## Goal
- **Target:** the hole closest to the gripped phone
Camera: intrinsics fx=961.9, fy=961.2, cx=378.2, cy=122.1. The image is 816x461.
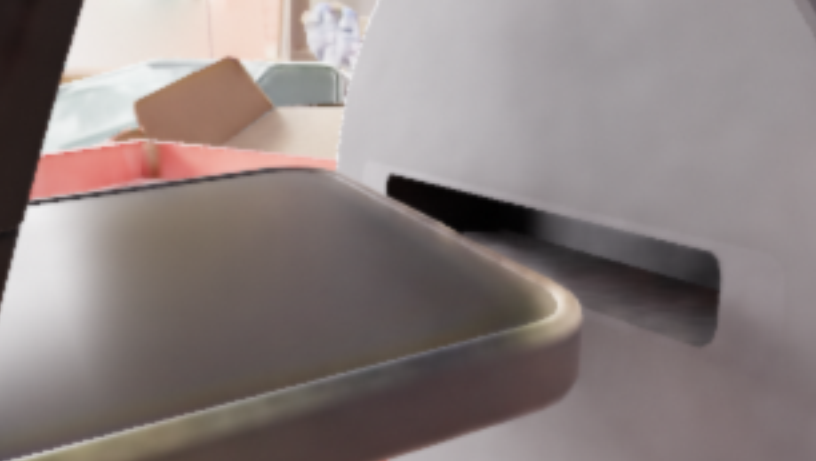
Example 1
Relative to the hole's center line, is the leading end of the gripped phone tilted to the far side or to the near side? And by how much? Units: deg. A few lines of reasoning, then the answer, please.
If it were straight, the gripped phone would be seen about 56° from end-on
It's seen about 58° from end-on
Its tail end leans 58 - 56 = 2° to the far side, so its leading end points to the near side
So: 2° to the near side
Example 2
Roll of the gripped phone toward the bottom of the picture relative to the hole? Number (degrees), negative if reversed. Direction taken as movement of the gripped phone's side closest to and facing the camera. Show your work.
Across its leading end, its midline runs from (437, 280) to (439, 217)
Matched to the hole, that would run from (439, 282) to (437, 216)
So it's rolled about 7° toward the bottom of the picture
So: +7
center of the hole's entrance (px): (515, 243)
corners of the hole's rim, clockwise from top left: (386, 172), (722, 254), (715, 353), (384, 236)
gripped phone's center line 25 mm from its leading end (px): (291, 279)
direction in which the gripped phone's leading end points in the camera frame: [0.86, -0.10, 0.50]
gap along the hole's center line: 15.6 mm
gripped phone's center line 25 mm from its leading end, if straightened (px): (292, 261)
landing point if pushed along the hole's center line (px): (517, 242)
